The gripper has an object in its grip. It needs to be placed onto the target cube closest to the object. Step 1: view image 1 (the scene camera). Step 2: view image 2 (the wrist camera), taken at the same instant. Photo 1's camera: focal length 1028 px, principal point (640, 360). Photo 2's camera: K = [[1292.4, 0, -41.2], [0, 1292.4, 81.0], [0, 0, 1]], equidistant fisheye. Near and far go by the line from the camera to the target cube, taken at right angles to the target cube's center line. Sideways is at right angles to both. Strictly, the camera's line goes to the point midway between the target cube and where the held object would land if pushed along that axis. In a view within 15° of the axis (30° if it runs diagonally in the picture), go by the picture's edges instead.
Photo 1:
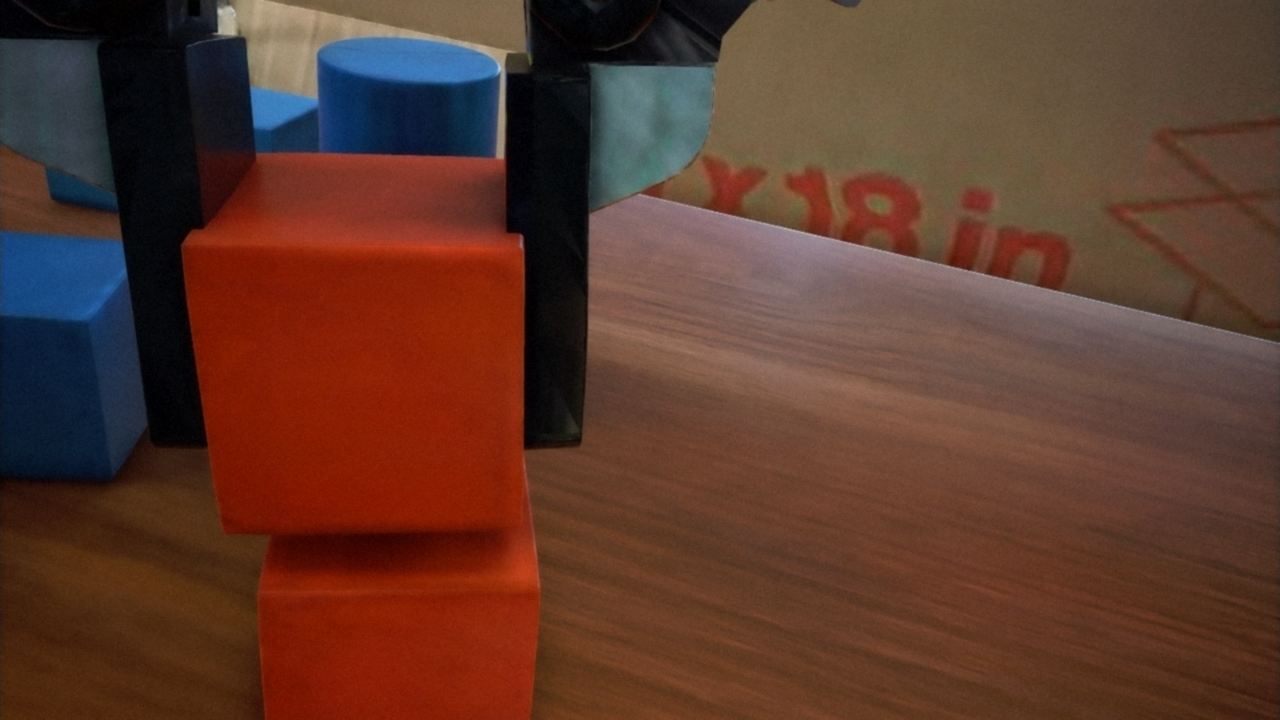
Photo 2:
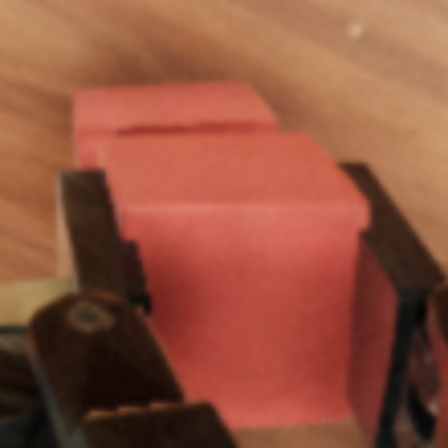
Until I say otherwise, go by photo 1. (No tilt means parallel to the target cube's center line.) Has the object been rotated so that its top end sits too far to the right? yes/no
no

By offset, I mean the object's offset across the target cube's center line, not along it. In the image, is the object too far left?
Yes

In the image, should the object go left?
No

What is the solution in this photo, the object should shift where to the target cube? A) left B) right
B

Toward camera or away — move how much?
1 mm away from the camera.

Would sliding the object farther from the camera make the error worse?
No

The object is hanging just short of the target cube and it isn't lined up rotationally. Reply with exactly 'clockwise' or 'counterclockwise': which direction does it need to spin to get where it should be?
counterclockwise

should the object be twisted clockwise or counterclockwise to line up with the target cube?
counterclockwise

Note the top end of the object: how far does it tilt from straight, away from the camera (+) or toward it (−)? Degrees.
3°

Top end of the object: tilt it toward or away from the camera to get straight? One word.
toward
